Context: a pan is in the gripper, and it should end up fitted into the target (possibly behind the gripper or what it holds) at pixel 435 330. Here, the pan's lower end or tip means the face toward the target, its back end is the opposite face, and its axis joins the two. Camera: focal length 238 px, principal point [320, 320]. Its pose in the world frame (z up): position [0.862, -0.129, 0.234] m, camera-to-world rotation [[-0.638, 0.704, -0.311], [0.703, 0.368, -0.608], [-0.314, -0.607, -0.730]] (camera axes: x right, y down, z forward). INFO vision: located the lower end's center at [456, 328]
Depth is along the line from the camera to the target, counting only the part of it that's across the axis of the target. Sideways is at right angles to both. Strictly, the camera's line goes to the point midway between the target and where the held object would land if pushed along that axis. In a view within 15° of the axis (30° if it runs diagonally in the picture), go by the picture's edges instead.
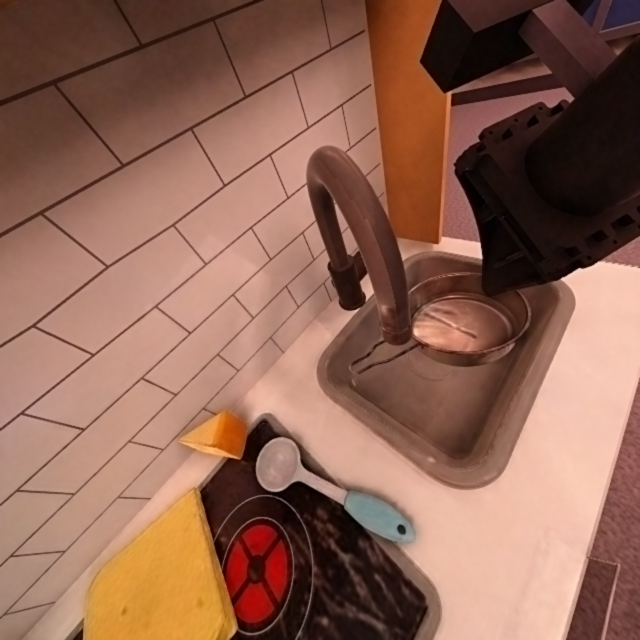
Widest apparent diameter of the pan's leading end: 104 px
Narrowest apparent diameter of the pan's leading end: 69 px
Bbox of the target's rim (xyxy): [313, 250, 571, 490]
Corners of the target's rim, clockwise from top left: [416, 250], [571, 281], [473, 490], [313, 373]
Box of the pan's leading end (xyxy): [409, 298, 513, 367]
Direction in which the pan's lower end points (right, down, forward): [0.34, 0.67, 0.66]
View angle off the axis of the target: 35°
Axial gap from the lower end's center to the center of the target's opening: 0.0165 m
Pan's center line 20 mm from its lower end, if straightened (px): [459, 315]
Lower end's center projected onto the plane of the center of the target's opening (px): [455, 338]
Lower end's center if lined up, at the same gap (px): [435, 320]
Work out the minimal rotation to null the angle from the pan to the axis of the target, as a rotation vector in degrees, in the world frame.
[-5, 3, 0]
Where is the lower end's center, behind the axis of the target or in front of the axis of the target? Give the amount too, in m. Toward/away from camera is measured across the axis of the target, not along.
In front, 0.0073 m
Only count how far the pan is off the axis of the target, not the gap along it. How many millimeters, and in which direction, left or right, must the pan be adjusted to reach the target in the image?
19.2 mm, left
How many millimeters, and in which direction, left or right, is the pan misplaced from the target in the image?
19.2 mm, right
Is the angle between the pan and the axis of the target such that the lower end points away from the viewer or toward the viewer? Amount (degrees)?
Toward, 4°
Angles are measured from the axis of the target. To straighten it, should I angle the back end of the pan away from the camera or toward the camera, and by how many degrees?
Toward the camera, 4 degrees
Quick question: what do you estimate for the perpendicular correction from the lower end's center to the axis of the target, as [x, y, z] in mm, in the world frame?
[-0.4, -20.5, 0.0]
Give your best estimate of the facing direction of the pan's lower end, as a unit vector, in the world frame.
[0.05, 0.08, -1.00]
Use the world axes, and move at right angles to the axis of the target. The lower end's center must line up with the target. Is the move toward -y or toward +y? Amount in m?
-y, 0.0205 m
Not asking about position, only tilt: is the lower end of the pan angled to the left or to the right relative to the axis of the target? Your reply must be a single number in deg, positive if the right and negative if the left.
3
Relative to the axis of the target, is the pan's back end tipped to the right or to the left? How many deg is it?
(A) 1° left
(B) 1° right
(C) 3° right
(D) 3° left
D
